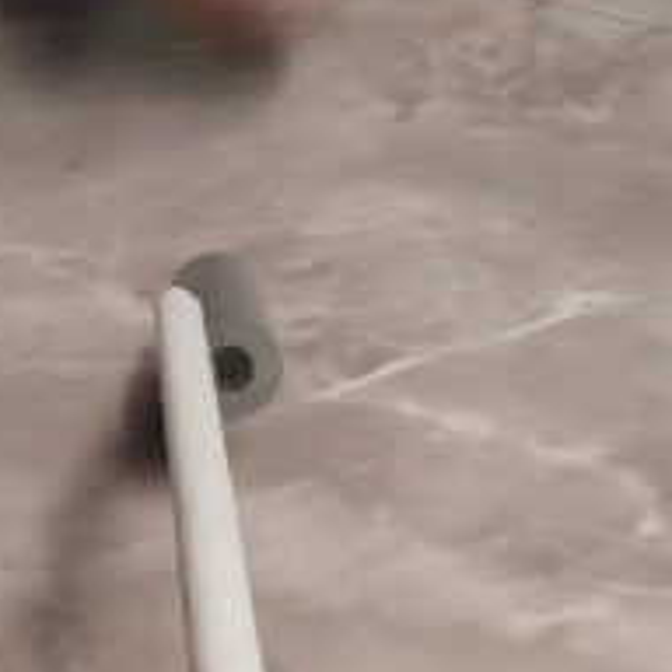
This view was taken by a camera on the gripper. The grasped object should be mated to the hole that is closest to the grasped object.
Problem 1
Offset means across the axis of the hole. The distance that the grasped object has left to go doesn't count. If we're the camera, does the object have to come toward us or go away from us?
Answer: away from us
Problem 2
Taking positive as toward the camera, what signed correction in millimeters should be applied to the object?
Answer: -13.0 mm
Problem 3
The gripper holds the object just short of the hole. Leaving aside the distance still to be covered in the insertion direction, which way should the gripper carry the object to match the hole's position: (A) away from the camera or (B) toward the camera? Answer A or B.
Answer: A
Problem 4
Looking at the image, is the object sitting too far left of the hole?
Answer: Yes
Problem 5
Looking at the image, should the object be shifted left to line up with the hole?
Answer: No
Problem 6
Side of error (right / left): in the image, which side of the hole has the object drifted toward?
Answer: Left
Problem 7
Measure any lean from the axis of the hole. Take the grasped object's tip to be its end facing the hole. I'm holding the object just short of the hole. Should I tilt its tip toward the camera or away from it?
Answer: Away from the camera.
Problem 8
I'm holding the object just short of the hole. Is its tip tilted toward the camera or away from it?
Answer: Toward the camera.
